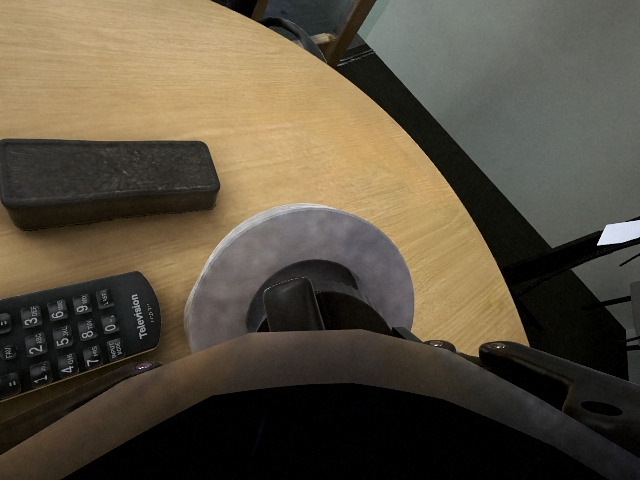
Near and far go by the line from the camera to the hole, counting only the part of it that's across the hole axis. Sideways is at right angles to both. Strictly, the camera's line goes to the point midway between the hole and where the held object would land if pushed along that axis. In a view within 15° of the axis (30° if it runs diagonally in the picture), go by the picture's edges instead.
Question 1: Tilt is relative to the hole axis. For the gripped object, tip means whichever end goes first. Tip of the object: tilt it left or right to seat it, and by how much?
Left by 10°

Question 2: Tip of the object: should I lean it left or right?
Left.

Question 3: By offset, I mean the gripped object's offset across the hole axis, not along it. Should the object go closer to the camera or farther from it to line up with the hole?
Closer

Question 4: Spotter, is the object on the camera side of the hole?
No

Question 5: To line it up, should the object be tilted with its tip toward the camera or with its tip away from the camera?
Tilt it 13° with its tip toward the camera.

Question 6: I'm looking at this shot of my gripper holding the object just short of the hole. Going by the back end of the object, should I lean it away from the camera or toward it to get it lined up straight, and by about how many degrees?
Away from the camera, 13°
